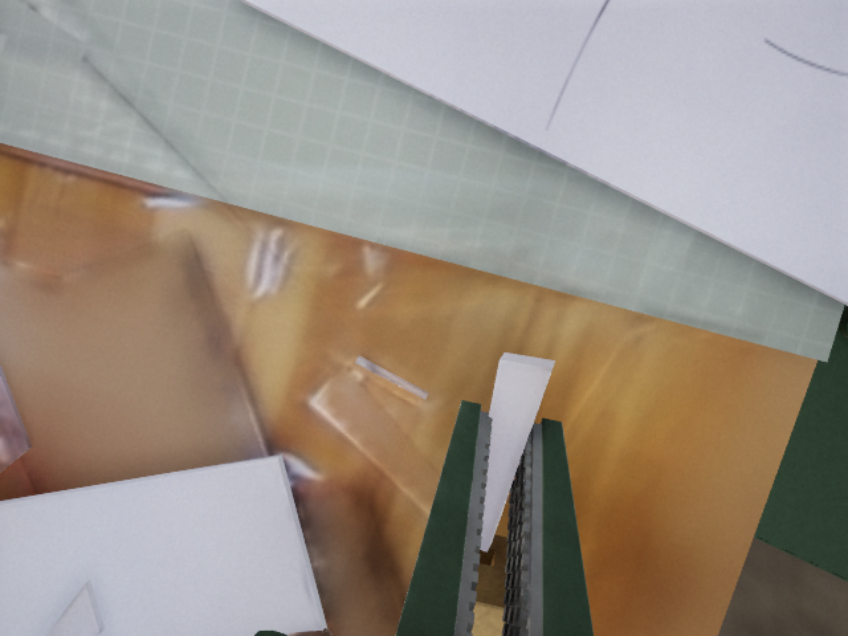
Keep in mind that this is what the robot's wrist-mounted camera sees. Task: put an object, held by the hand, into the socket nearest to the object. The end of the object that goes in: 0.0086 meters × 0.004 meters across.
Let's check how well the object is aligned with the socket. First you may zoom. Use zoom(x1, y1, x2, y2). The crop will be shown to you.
zoom(420, 440, 560, 580)
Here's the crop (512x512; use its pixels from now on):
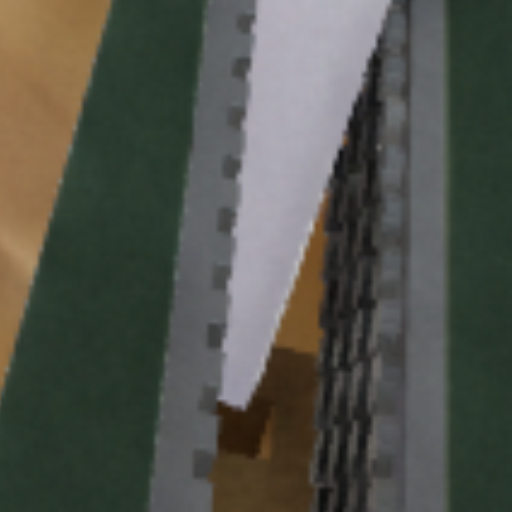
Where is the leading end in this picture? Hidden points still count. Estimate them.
[209, 381]
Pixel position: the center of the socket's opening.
[198, 413]
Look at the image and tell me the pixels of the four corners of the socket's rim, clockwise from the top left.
[129, 366], [274, 399], [270, 461], [121, 427]
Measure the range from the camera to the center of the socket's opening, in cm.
19.2 cm
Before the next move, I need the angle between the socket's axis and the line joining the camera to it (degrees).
47°
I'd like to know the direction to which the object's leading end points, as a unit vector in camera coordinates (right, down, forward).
[-0.16, 0.88, 0.44]
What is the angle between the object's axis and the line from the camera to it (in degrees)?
48°
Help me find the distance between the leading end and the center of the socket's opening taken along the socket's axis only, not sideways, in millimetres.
1 mm
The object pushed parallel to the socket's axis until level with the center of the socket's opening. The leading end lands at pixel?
[206, 389]
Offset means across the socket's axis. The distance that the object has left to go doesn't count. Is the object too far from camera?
Yes
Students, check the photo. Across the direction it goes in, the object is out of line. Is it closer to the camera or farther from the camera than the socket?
Farther
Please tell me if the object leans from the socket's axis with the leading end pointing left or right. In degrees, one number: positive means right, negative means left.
1
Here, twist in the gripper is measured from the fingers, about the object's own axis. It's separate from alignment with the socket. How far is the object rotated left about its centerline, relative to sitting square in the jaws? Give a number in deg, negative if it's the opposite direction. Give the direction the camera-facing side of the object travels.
14
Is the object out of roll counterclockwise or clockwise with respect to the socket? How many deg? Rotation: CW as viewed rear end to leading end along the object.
Clockwise, 14°
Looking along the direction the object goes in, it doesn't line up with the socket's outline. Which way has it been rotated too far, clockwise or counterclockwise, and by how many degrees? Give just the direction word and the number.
clockwise 14
